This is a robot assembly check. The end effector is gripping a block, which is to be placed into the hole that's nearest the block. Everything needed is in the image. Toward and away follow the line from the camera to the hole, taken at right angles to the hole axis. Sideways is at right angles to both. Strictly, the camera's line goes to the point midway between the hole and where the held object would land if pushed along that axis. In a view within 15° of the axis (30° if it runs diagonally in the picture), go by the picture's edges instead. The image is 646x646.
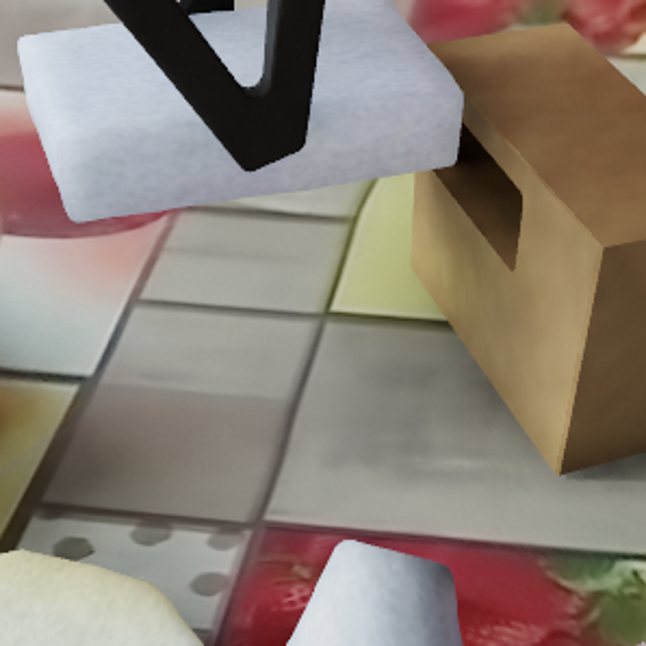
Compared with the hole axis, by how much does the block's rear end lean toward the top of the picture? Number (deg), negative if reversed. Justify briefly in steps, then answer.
Leading end at (423, 76)
50 mm back along its center line: (216, 103)
If it were straight, that would be at (216, 109)
The difference has a component of 5.4 px toward the top of the picture
At about 5.29 px/mm, that's 5.4 / 5.29 = 1.0 mm
Its rear end leans asin(1.0 / 50) = 1° that way, so its leading end points toward the bottom of the picture
Answer: 1

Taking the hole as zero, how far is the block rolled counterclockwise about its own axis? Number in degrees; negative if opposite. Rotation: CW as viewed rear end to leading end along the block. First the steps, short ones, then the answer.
Across its leading end, its midline runs from (419, 114) to (426, 36)
Matched to the hole, that would run from (420, 114) to (426, 36)
So it's rolled about 2° clockwise
Answer: -2

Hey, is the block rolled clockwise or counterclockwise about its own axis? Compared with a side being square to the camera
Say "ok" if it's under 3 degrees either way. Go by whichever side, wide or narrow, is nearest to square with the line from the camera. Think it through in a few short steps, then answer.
Across its leading end, its midline runs from (419, 114) to (426, 36)
Square to the camera, that would run from (425, 118) to (420, 33)
So it's rolled about 25° clockwise
Answer: clockwise

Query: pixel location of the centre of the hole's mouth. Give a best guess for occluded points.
(473, 180)

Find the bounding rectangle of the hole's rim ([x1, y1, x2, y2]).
[429, 89, 524, 275]

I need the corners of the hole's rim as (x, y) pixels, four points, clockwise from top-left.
(434, 89), (524, 194), (514, 275), (429, 168)

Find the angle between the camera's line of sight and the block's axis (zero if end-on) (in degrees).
69 degrees

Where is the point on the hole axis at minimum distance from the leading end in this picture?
(449, 184)

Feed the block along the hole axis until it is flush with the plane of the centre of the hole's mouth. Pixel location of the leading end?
(447, 72)

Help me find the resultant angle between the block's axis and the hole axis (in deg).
1 degree
